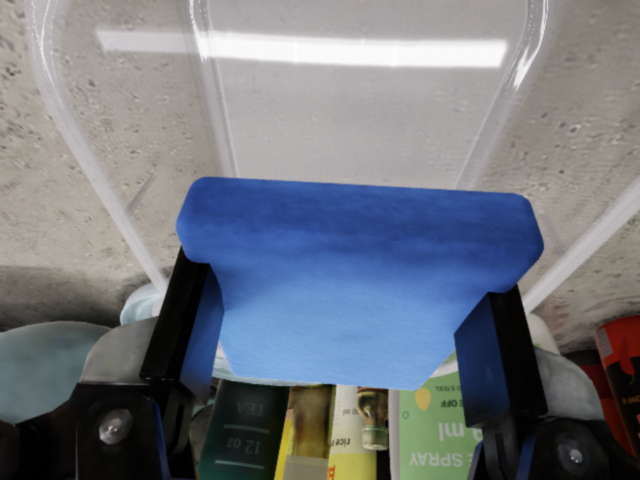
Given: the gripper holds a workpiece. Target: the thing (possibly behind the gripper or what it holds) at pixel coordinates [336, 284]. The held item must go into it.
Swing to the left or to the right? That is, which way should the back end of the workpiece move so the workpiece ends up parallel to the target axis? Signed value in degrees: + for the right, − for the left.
-1
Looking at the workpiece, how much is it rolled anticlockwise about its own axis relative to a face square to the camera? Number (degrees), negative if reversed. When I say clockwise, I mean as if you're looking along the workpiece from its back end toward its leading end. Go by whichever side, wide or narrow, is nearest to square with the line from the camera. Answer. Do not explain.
-4
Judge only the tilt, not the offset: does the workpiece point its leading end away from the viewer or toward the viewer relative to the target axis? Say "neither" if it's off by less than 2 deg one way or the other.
neither
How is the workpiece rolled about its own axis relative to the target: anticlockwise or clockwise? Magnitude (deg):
1 deg clockwise
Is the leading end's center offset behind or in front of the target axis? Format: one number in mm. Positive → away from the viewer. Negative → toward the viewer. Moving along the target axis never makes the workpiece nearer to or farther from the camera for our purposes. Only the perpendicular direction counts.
-6
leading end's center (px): (337, 285)
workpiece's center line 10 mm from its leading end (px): (335, 315)
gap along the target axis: 4 mm
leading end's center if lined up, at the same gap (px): (335, 294)
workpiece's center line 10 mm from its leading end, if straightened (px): (334, 315)
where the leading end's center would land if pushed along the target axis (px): (338, 274)
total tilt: 1 deg
